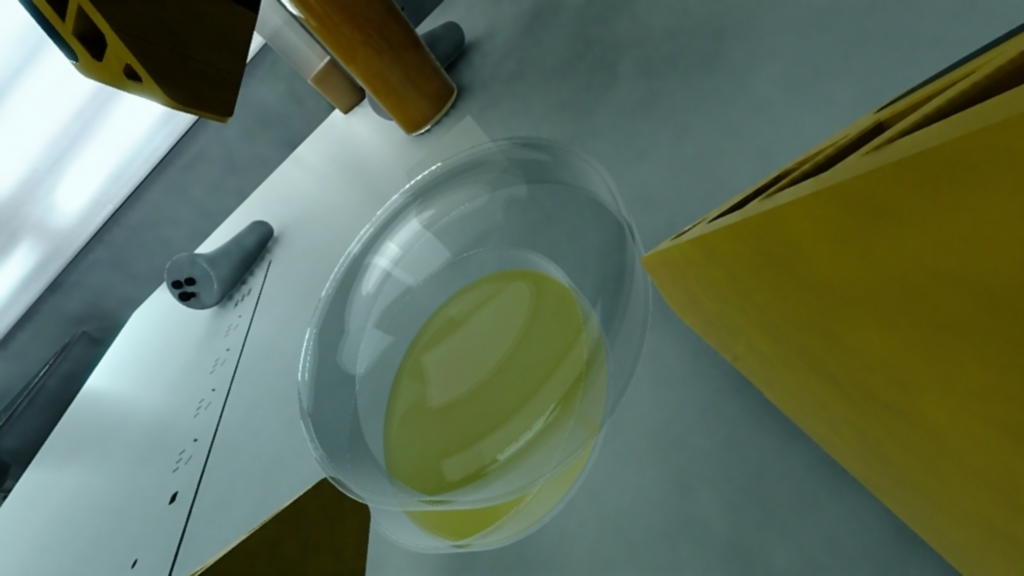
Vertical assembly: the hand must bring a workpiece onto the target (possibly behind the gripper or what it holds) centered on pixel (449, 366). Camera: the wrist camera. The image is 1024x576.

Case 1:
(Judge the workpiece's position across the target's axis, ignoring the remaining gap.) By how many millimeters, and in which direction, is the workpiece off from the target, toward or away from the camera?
7 mm toward the camera
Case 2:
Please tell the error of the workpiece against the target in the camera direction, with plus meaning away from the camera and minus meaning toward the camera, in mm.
-7 mm
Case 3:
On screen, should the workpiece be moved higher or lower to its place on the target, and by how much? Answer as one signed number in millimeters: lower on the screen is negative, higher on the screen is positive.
-19 mm
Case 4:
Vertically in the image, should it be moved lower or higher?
Lower
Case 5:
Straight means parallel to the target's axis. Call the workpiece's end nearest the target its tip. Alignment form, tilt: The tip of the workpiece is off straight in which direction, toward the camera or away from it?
The tip is off straight by 5° away from the camera.
